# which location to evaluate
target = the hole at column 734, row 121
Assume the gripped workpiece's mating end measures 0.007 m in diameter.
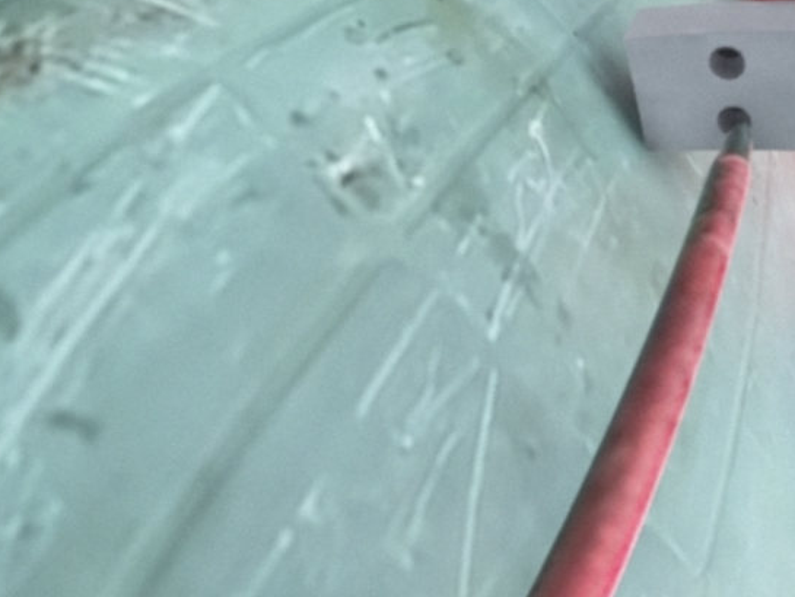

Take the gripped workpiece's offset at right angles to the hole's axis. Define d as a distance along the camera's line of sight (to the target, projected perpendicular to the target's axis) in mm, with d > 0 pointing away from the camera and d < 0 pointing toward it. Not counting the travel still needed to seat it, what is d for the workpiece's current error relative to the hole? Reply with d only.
-8
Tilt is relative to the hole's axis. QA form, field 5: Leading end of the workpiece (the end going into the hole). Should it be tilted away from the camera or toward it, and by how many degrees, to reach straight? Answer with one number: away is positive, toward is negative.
-1.8°
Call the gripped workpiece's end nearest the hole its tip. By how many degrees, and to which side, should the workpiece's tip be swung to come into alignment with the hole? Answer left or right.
5.8 degrees, left
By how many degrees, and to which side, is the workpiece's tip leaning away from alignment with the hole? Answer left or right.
5.8 degrees, right
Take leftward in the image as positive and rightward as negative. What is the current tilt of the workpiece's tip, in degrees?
-5.8°
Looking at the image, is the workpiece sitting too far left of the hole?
No
